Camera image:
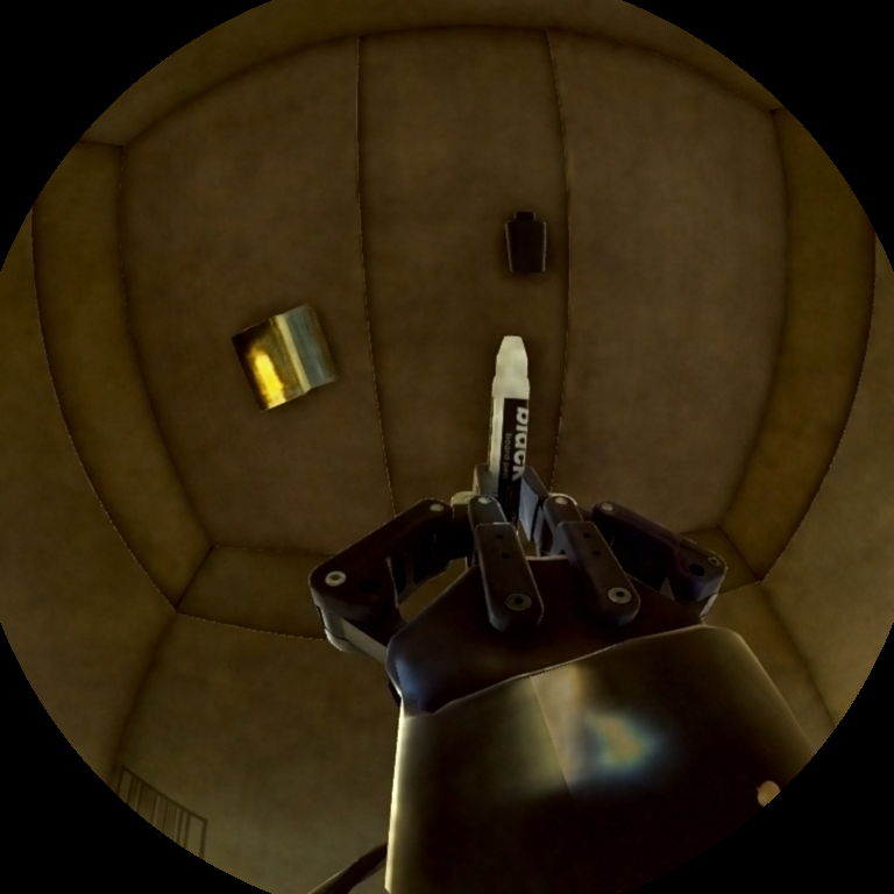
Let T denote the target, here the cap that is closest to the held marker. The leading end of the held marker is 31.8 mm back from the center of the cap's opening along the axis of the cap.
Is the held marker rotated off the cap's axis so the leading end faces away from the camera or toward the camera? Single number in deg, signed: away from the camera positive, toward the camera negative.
+20.7
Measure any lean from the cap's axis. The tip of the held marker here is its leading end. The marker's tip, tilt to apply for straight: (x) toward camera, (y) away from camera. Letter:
x
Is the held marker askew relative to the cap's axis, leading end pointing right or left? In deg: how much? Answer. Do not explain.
right, 1.4°
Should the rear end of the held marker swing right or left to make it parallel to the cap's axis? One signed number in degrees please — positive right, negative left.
+1.4
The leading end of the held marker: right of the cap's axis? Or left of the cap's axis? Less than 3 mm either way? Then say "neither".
left
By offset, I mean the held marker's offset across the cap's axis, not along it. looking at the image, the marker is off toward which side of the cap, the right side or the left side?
the left side
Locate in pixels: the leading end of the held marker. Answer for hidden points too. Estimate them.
[512, 337]
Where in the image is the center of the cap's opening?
[527, 270]
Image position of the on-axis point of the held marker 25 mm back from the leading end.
[510, 390]
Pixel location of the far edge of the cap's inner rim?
[527, 271]
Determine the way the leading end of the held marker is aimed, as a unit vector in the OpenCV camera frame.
[0.04, -0.99, -0.15]
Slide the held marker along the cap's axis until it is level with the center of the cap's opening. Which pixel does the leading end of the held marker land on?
[511, 270]
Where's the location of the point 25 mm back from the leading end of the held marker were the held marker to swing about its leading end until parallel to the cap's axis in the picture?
[512, 387]
